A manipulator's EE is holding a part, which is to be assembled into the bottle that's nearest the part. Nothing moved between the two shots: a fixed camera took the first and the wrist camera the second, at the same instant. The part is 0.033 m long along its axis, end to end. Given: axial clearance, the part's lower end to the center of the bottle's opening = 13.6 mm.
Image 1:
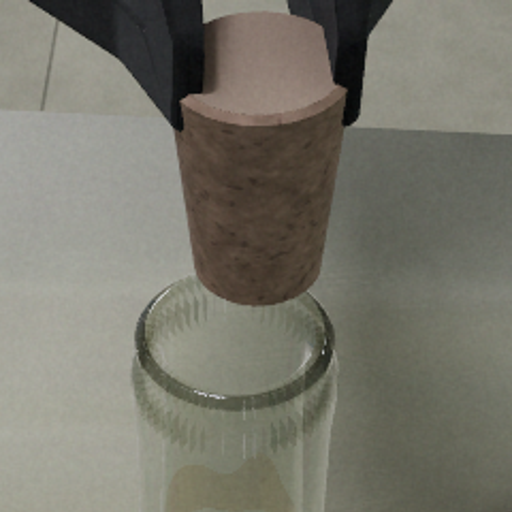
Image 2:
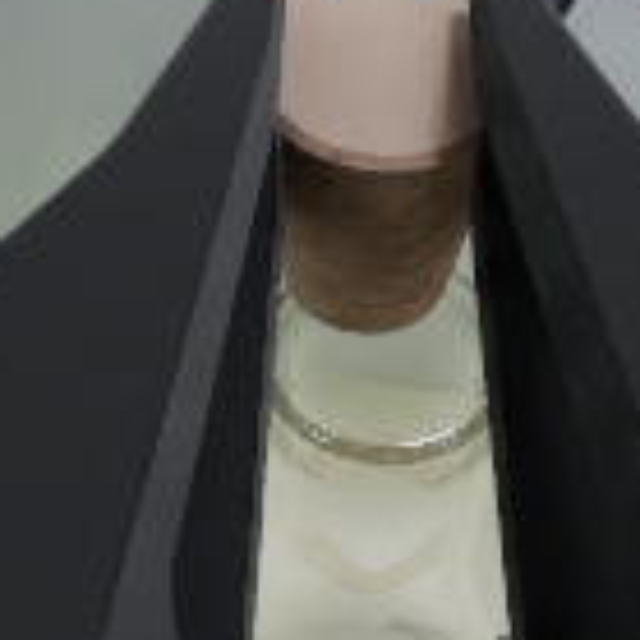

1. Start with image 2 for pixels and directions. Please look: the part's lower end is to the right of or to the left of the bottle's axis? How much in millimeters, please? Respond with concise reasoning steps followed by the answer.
Lower end at (365, 268), bottle at (386, 348)
Gap along the axis ≈ 13.6 mm
Pushed straight in, it lands at (361, 334)
Its miss has a component of 25.9 px to the left
Scale that way ≈ 9.43 px/mm
Offset = 25.9 / 9.43 = 2.7 mm
Answer: 2.7 mm left
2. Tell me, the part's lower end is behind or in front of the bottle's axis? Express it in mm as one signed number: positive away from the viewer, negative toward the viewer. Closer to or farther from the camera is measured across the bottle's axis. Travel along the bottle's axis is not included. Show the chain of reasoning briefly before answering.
Image 2: lower end at (365, 268), bottle at (386, 348)
Image 1: lower end at (257, 267), bottle at (234, 331)
Let g be the gap along the axis, d the offset away from image 2's camera, and s the offset to the right in image 2
s ≈ -2.8 mm
In image 2 it looks 8.1 mm out along the axis: 0.5 g + 0.86 d + 0.02 s = 8.1
In image 1 it looks 8.5 mm out along the axis: 0.71 g - 0.71 d - 0.03 s = 8.5
Solving: g = 13.5 mm, d = 1.6 mm
Answer: 1.6
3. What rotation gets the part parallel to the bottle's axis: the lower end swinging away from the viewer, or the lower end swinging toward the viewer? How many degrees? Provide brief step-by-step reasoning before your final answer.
If it were straight, the part would be seen about 34° from end-on
It's seen about 32° from end-on
Its tail end leans 34 - 32 = 2° toward the viewer, so its lower end points away from the viewer
Answer: 2° toward
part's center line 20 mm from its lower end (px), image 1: (258, 149)
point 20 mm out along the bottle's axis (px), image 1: (237, 223)
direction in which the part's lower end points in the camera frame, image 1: [0.07, 0.72, 0.69]
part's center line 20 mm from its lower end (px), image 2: (375, 152)
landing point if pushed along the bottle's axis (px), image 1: (254, 338)
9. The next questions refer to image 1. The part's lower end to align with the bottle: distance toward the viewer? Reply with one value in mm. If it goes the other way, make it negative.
-1.4
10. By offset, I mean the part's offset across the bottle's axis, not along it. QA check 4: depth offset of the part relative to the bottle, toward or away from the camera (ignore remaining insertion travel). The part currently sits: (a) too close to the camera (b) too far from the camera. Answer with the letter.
a
